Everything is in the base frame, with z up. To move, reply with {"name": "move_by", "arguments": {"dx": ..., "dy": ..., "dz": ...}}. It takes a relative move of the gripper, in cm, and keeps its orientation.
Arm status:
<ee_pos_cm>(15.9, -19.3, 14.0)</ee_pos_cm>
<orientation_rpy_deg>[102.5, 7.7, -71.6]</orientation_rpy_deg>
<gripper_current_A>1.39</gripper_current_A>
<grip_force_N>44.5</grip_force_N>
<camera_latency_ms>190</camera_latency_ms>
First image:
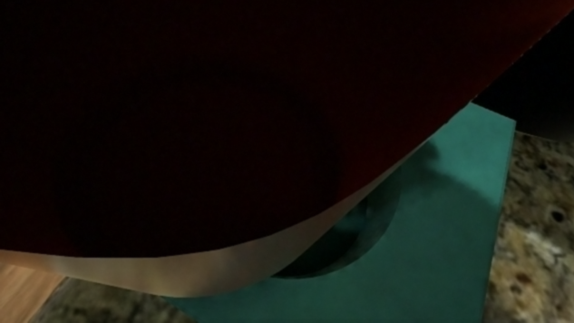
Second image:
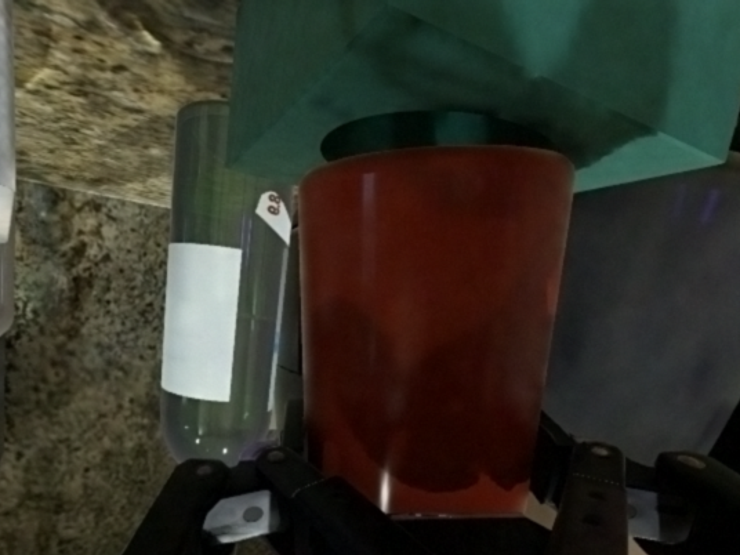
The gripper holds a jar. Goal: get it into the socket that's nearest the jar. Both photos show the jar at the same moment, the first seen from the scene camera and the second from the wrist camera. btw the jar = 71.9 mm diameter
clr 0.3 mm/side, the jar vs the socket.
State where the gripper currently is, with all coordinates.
(15.9, -19.3, 14.0)
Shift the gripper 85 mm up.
{"name": "move_by", "arguments": {"dx": 0.0, "dy": 0.0, "dz": 8.5}}
